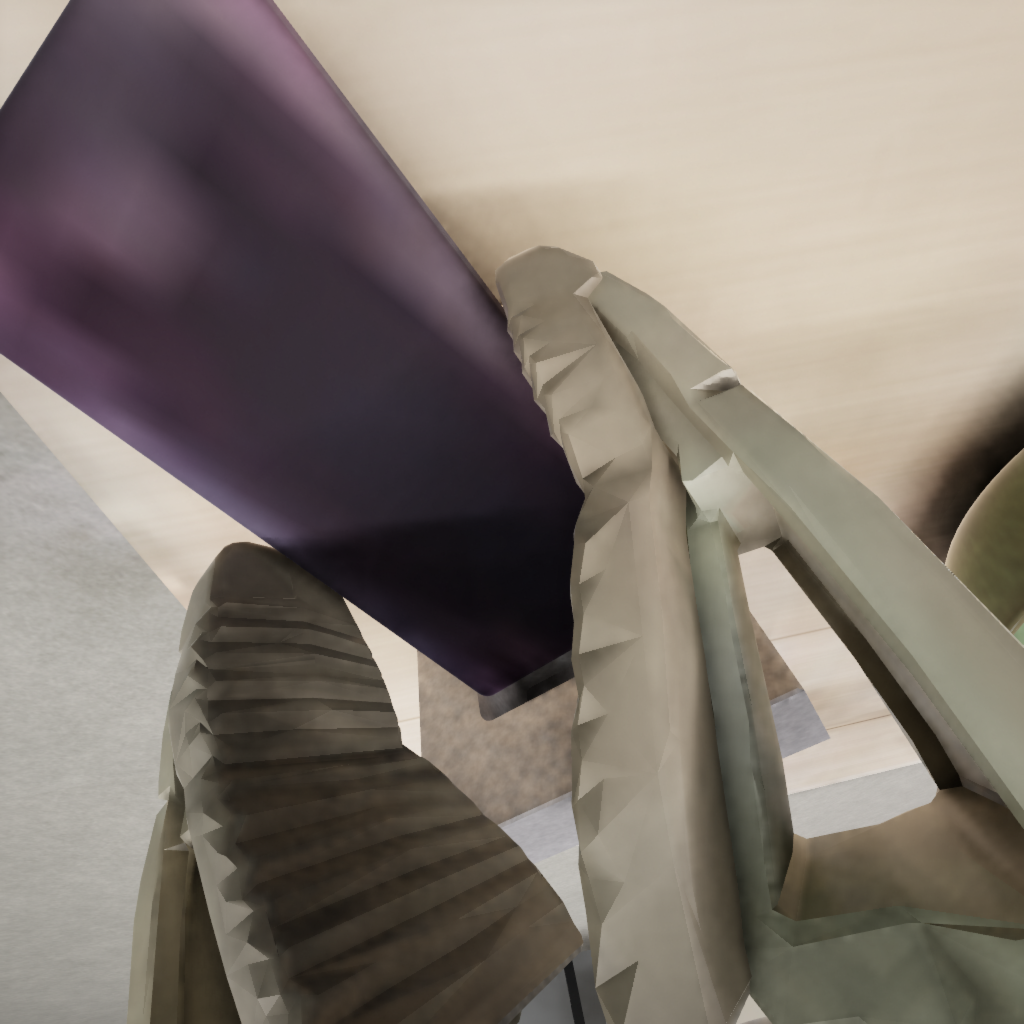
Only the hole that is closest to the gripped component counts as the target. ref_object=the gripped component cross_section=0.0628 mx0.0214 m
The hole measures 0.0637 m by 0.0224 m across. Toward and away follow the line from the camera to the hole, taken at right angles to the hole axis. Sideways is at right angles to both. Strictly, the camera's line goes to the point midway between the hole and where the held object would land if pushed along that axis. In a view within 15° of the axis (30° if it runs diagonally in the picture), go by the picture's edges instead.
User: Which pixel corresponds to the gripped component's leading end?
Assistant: (578, 616)
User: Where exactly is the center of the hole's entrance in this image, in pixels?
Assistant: (566, 641)
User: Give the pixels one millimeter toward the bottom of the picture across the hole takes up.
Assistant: 3.5
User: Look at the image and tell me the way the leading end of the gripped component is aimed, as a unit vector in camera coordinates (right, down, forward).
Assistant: [0.61, 0.63, 0.48]
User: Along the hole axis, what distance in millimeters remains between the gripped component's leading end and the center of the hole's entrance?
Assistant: 12.4 mm
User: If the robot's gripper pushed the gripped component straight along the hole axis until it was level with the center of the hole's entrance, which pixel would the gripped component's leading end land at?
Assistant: (599, 636)
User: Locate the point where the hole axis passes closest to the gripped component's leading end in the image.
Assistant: (543, 621)
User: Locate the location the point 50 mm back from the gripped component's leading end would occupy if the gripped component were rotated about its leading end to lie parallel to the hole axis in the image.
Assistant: (458, 504)
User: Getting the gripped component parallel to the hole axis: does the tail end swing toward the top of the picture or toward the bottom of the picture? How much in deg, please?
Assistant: down, 1.1 degrees
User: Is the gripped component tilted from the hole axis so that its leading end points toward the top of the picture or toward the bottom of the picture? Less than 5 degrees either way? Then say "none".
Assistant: none
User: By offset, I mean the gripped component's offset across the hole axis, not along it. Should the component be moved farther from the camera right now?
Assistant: Yes
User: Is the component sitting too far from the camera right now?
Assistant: No
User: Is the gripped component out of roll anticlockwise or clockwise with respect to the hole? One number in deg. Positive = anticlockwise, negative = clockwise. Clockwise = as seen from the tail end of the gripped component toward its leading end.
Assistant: -0.3
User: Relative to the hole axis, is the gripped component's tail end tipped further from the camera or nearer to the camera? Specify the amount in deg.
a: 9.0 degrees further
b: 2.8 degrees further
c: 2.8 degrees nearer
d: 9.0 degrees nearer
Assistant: a
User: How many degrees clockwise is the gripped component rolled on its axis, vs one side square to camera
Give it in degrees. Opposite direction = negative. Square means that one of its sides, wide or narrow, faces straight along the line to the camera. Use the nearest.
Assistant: +22.2
